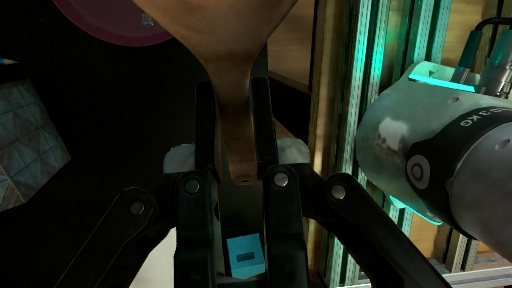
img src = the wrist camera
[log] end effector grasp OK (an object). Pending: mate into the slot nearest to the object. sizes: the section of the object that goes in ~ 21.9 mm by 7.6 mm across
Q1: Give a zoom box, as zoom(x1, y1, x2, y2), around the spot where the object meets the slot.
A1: zoom(120, 58, 350, 288)
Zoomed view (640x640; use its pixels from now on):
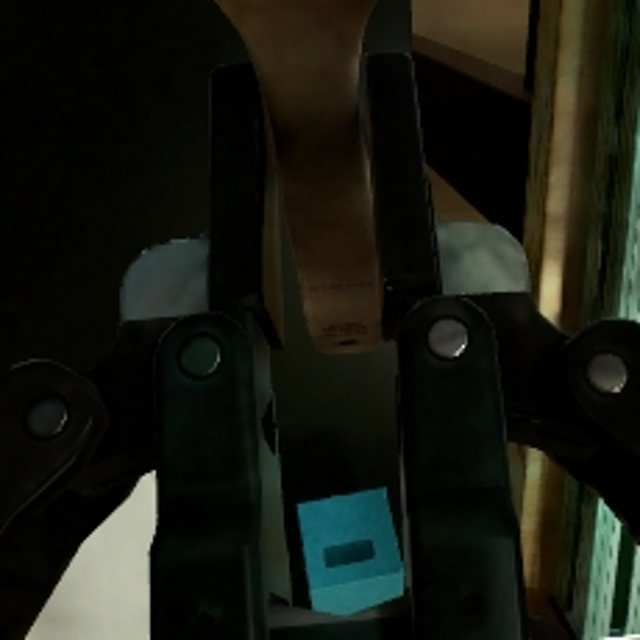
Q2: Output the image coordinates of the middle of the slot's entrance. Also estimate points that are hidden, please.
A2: (348, 553)
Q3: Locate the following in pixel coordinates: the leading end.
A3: (348, 343)
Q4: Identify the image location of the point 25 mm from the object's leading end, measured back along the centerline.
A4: (346, 328)
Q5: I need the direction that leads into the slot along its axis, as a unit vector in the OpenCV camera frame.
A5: [0.01, 0.66, 0.75]
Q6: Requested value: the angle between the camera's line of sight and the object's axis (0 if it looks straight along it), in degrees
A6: 11
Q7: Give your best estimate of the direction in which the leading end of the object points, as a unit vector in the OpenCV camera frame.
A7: [0.00, 0.29, 0.96]
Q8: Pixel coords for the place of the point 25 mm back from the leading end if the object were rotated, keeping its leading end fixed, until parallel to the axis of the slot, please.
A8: (346, 297)
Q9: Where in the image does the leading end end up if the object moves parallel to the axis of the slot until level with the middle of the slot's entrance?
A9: (361, 555)
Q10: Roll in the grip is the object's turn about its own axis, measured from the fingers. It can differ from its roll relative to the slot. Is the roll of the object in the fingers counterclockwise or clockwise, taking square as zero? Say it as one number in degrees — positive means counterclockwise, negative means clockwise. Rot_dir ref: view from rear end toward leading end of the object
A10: 0
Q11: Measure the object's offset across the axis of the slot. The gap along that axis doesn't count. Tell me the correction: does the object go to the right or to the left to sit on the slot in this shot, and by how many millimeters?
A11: To the left, 6.1 millimeters
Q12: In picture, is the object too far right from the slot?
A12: Yes
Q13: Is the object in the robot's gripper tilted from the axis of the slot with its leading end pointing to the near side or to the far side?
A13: Far side
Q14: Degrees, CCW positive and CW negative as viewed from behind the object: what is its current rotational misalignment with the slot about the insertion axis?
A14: -7°
